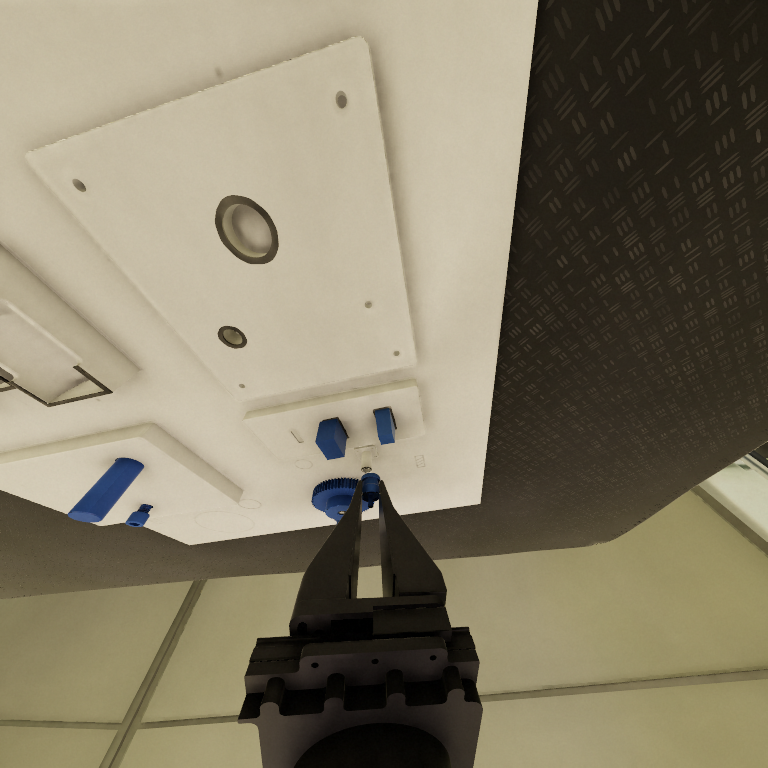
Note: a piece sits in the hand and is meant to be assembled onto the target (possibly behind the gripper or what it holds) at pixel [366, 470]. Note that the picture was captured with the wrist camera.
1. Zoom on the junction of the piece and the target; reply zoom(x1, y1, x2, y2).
zoom(330, 440, 430, 540)
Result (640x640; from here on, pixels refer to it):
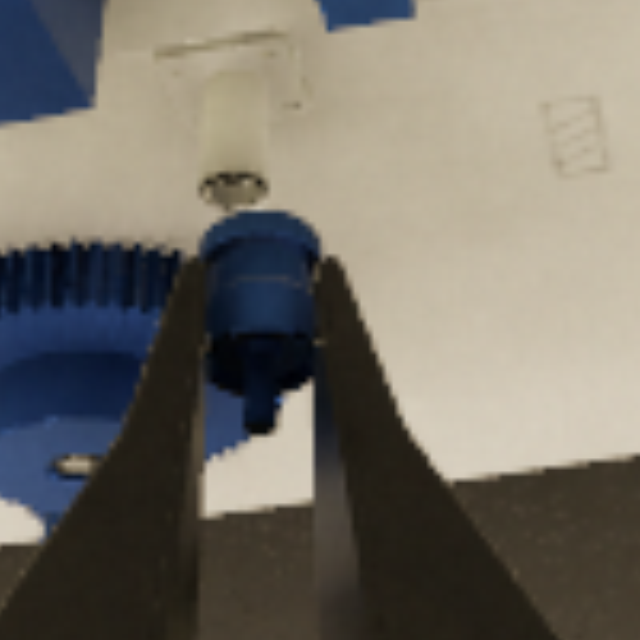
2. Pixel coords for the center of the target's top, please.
(233, 193)
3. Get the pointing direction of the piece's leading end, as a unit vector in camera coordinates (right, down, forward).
[-0.04, -0.54, 0.84]
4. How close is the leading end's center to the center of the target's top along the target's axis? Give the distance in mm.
8.2 mm
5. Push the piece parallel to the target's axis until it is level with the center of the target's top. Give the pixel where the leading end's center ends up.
(260, 182)
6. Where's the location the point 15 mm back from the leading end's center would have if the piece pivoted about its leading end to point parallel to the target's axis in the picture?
(261, 374)
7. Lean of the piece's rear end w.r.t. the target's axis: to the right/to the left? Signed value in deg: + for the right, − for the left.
-1
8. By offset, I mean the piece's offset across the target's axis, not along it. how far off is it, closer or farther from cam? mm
closer, 2.4 mm
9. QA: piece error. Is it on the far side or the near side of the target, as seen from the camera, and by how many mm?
Near side, 2.4 mm
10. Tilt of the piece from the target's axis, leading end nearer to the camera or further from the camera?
further
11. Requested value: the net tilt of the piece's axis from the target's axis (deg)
7°
